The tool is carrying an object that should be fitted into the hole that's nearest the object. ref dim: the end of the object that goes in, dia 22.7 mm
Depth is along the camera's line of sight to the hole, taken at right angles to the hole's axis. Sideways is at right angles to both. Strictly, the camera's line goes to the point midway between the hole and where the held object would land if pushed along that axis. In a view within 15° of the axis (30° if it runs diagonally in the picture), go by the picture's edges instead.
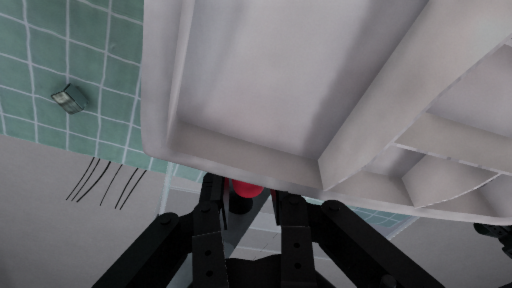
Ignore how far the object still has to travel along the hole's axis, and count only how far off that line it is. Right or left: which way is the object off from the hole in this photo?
It's off to the right.
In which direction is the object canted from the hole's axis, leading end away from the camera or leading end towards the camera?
away
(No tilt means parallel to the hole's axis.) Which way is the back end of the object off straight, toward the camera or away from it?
Toward the camera, by 10.4°.
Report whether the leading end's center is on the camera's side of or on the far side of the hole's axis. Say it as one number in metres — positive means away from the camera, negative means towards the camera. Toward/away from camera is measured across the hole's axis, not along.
-0.0006
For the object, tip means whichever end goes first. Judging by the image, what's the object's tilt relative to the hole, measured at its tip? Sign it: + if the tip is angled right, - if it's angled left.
18.1°
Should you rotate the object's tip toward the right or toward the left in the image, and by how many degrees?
Toward the left, 18.1°
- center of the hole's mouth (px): [237, 199]
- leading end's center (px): [248, 186]
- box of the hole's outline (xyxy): [221, 186, 252, 214]
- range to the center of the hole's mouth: 20.4 cm
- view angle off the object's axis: 35.6°
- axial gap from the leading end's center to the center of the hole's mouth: 0.0191 m
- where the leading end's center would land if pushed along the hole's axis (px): [240, 202]
